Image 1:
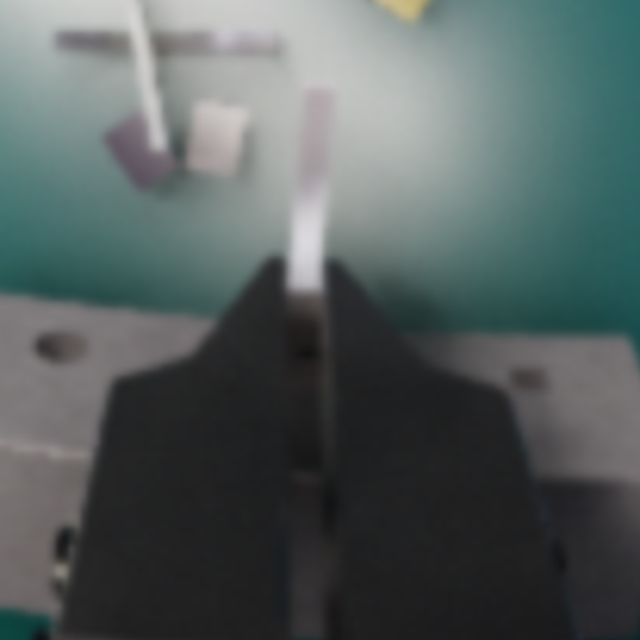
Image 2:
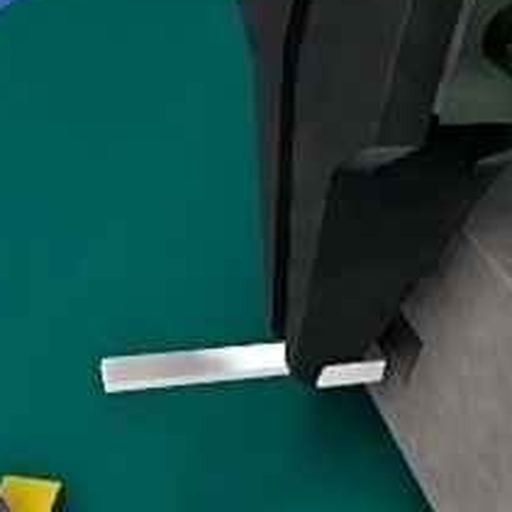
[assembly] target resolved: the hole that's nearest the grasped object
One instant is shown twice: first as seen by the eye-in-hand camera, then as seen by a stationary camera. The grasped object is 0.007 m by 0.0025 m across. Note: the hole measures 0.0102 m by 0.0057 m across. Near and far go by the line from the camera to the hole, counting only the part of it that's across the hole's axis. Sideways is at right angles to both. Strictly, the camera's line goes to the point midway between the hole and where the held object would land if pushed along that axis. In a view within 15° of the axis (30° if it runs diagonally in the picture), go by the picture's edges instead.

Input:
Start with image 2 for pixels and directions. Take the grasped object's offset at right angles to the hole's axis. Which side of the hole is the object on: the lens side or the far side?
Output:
the far side

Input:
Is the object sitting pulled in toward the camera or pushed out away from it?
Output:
Pushed out away from the camera, 1.4 mm.

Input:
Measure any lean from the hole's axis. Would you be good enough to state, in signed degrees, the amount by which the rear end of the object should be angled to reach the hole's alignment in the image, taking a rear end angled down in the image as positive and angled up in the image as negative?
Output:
-2°

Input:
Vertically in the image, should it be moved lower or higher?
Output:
Higher

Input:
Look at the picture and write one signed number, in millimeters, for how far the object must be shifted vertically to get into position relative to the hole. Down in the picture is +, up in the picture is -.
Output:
-1.4 mm

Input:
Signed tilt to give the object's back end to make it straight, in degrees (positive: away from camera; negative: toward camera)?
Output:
-2°

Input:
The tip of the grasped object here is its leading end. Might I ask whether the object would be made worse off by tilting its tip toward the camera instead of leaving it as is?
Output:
Yes
